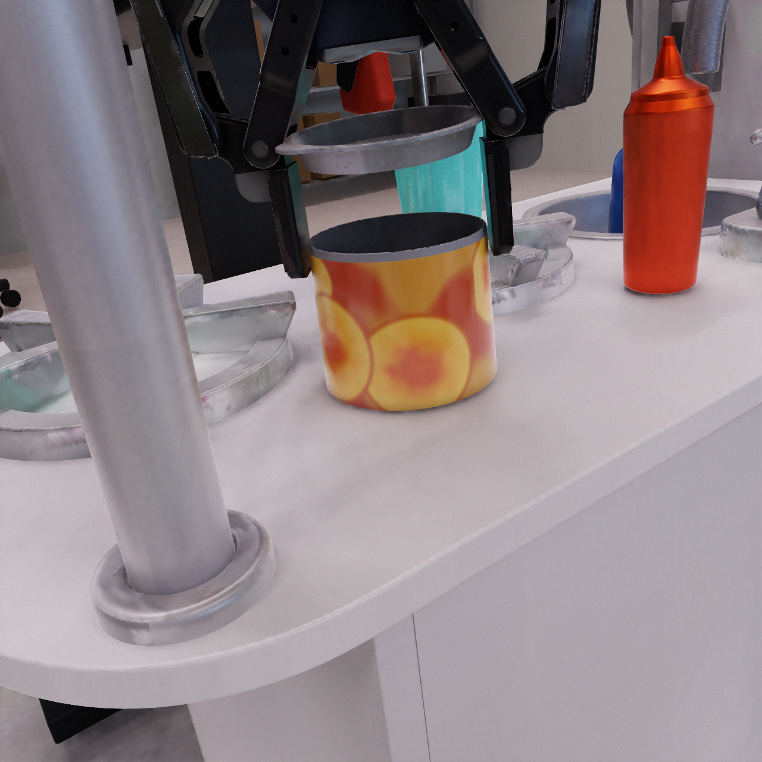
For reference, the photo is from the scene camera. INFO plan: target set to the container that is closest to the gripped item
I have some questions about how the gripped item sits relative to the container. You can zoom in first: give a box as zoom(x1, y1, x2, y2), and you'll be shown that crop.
zoom(290, 50, 580, 340)
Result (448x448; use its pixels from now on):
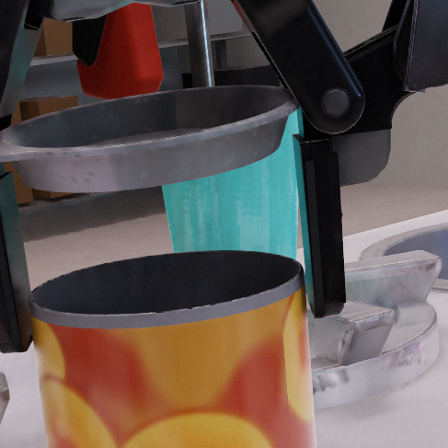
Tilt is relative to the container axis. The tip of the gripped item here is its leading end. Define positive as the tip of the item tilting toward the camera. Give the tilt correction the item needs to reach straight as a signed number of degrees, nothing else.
5
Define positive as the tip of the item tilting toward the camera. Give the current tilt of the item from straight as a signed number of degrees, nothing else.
-5
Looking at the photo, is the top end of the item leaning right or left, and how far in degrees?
Left, 2°
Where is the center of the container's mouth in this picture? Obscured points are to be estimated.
(164, 279)
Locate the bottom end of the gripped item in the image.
(150, 159)
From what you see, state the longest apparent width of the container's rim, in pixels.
269
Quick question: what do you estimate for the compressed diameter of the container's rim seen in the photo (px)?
56
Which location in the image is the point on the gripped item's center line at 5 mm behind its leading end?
(147, 135)
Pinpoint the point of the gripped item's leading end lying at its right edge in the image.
(281, 140)
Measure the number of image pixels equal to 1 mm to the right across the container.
4.4
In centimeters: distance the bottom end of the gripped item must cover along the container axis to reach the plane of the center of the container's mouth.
2.63 cm
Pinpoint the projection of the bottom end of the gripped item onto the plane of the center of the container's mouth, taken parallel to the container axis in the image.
(163, 281)
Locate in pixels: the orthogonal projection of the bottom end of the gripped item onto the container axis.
(152, 159)
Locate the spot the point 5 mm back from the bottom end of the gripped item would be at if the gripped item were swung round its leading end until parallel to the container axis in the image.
(148, 135)
